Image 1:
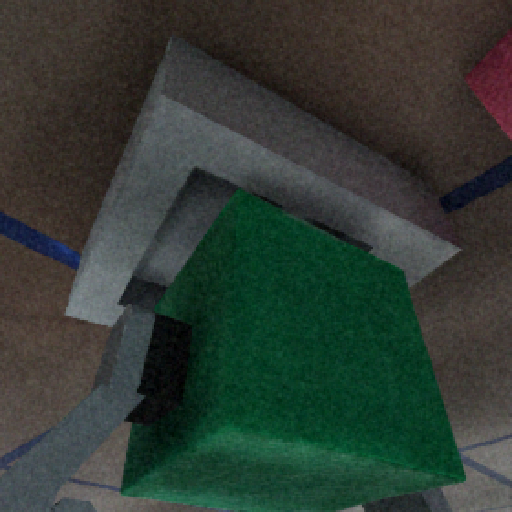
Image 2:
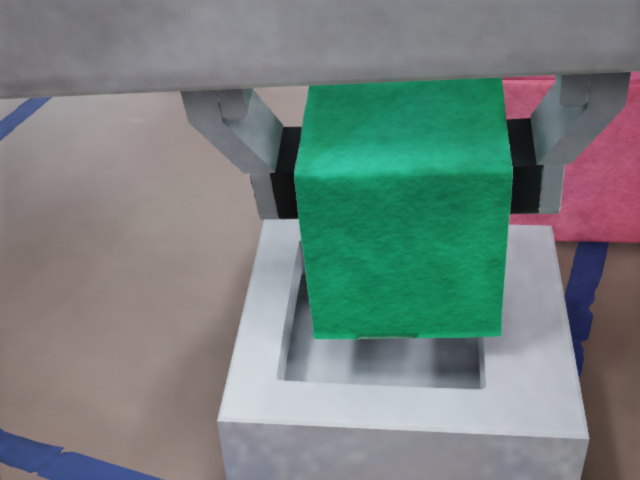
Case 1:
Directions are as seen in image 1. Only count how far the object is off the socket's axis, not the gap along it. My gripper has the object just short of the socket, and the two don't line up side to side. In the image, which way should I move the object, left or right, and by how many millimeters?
Left, 9 mm

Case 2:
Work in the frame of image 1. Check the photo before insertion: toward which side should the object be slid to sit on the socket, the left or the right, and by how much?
The left, 9 mm

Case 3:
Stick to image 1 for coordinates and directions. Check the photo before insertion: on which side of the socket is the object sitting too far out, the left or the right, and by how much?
The right, 9 mm

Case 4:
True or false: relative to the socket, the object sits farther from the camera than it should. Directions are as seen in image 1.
False

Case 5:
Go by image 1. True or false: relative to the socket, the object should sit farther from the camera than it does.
True

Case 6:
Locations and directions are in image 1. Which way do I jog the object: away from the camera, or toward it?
away

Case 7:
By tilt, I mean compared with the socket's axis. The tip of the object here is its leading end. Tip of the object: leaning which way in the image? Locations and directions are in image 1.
Right

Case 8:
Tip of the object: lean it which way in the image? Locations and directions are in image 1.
Left
